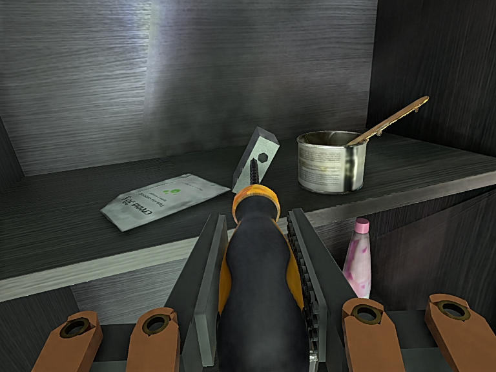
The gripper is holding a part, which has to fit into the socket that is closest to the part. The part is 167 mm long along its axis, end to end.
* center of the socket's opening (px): [263, 157]
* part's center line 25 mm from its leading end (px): [254, 171]
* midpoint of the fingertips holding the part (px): [257, 232]
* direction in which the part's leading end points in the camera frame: [0.00, -0.46, 0.89]
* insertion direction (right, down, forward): [-0.02, -0.38, 0.93]
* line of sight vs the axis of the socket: 17 degrees
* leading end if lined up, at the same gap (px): [265, 167]
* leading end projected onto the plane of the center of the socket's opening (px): [252, 150]
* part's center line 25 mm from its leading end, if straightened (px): [254, 168]
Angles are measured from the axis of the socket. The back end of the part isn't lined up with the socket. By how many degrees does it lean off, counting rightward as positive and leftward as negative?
-2°
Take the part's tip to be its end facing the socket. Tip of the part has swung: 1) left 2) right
2
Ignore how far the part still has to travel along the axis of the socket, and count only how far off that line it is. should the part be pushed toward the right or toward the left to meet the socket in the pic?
toward the right
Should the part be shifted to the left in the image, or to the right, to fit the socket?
It should be shifted to the right.
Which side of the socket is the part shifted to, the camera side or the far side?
The camera side, 8.9 mm.
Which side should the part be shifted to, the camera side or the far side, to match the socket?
The far side, 8.9 mm.
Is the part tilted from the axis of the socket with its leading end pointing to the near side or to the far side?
near side
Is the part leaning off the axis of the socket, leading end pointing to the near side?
yes
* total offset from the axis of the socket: 11.9 mm
